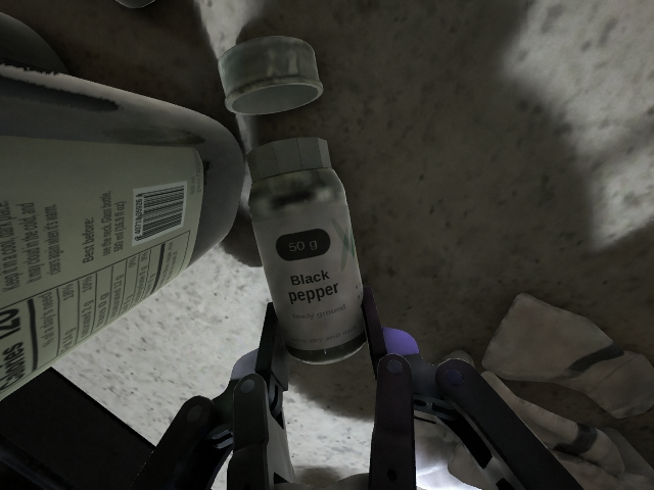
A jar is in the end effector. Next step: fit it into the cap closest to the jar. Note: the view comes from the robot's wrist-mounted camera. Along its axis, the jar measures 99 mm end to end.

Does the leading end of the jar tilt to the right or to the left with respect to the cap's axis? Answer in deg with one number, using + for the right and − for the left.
1

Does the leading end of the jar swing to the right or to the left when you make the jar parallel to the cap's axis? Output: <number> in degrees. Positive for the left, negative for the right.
1

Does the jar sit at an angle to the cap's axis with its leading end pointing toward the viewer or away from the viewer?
away

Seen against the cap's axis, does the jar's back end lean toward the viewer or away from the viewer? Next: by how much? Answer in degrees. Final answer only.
toward, 7 degrees

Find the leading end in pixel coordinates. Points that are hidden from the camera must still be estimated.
(287, 150)

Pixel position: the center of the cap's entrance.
(275, 100)

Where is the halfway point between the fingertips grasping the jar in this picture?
(323, 302)

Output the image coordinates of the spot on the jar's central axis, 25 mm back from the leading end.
(298, 205)

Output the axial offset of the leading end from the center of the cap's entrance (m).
0.0215 m

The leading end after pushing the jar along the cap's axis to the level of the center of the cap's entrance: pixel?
(275, 98)

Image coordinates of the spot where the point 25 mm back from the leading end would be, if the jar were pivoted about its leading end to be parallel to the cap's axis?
(300, 204)
